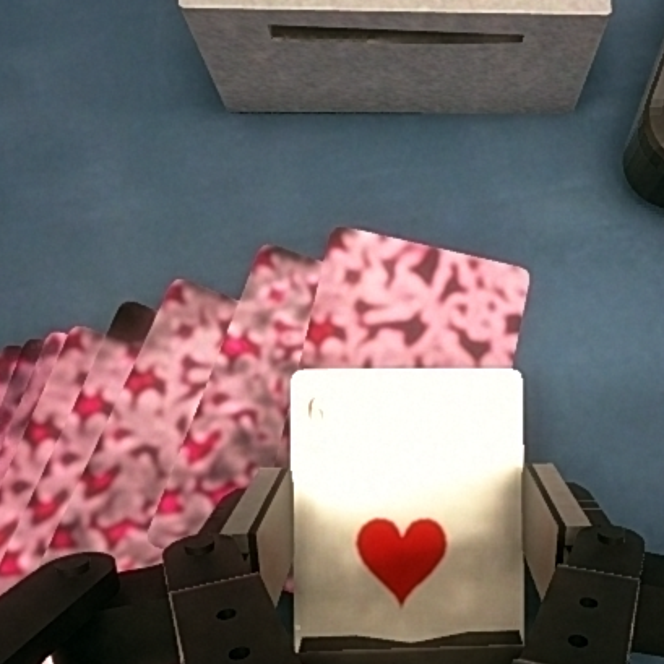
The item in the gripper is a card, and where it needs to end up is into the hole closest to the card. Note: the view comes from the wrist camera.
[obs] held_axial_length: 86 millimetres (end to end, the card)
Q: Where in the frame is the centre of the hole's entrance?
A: (398, 37)
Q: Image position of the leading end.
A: (407, 369)
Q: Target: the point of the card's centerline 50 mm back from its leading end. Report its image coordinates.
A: (410, 572)
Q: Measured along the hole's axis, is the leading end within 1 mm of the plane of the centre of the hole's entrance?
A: no
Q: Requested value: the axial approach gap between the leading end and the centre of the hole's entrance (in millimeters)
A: 79.0 mm
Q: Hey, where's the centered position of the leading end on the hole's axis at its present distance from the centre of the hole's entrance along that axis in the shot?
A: (406, 358)
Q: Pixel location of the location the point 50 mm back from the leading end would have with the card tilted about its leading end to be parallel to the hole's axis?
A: (413, 576)
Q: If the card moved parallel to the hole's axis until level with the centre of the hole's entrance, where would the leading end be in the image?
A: (399, 67)
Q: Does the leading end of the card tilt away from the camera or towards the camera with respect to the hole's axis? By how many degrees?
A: towards, 8°
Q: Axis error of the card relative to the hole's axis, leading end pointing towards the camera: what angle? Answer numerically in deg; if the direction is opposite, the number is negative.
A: 8
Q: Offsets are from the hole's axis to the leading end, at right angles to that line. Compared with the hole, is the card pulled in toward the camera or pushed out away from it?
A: Pushed out
